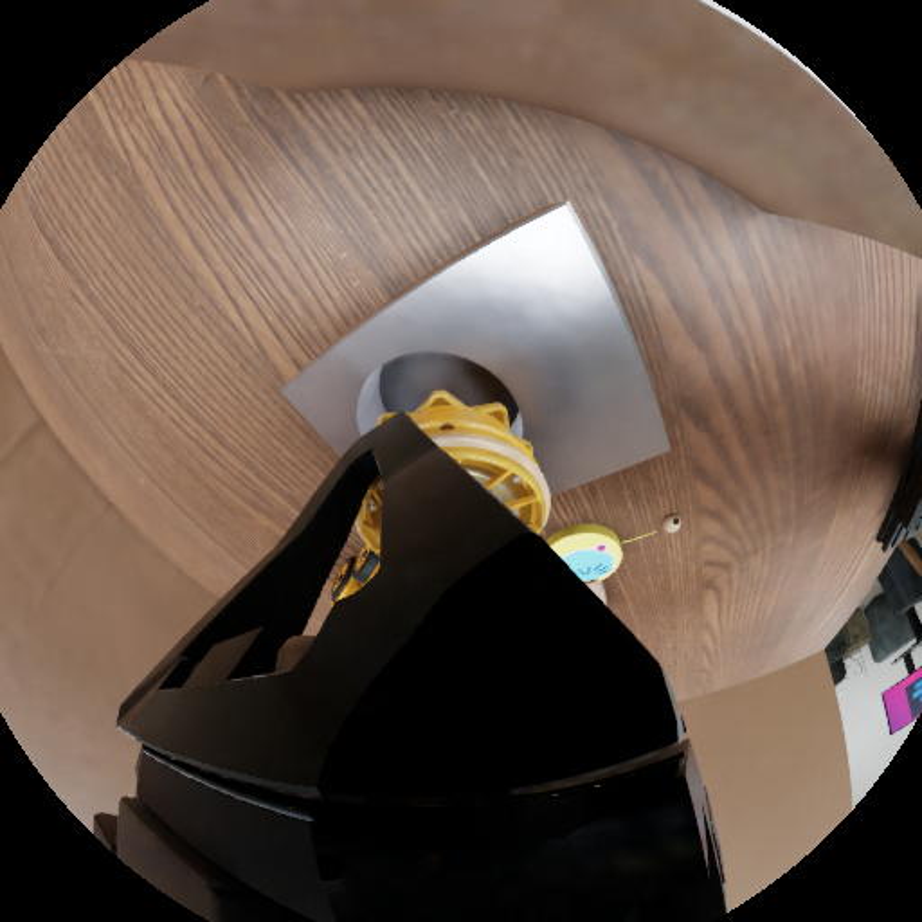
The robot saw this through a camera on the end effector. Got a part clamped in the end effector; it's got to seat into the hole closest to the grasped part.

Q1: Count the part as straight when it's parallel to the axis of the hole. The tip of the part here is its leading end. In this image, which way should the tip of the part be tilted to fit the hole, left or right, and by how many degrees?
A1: Right, 11 degrees
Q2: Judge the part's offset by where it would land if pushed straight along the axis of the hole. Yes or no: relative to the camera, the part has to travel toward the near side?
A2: Yes
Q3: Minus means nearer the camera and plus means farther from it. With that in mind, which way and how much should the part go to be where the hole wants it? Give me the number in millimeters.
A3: -4.2 mm
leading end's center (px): [447, 463]
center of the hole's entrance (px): [436, 430]
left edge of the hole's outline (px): [356, 408]
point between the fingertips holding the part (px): [445, 495]
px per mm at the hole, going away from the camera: 2.6
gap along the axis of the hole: 8.7 mm
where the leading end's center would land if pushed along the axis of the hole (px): [451, 446]
